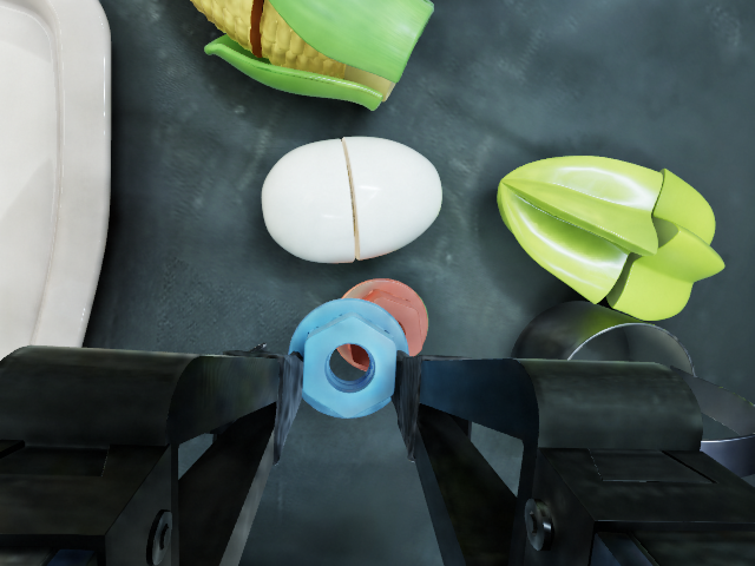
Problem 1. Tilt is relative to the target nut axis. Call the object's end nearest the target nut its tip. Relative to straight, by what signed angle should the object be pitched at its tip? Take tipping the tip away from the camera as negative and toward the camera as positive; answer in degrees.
+9.3°
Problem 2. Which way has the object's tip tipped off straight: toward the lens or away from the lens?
Away from the lens, by 9.3°.
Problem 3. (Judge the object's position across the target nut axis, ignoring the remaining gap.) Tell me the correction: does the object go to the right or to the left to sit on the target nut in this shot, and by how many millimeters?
To the right, 13 millimeters
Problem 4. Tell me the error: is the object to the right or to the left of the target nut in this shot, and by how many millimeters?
To the left, 13 millimeters
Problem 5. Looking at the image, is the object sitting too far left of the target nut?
Yes
